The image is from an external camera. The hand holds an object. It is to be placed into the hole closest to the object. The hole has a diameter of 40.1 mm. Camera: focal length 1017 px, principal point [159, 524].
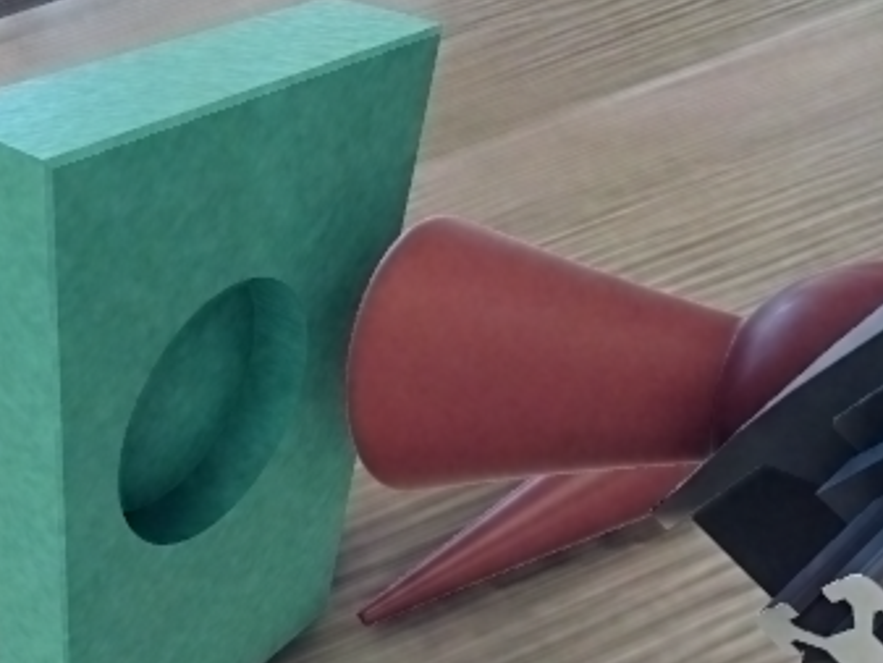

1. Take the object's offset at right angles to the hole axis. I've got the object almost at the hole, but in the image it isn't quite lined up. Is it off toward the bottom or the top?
top
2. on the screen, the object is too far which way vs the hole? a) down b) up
b
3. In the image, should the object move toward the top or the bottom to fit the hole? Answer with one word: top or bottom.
bottom
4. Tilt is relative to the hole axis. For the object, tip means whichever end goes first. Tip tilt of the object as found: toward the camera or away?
As found, the tip is tilted 9° away from the camera.
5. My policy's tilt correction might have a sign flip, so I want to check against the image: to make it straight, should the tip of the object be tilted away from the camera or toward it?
The tip should be tilted toward the camera.
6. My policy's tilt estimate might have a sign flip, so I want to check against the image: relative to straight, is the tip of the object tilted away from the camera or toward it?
The tip is tilted away from the camera.
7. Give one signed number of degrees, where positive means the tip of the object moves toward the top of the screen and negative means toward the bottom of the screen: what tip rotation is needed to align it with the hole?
13
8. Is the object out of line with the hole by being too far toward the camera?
No
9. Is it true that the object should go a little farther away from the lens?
No
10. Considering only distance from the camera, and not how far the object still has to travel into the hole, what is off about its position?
It is too far from the camera
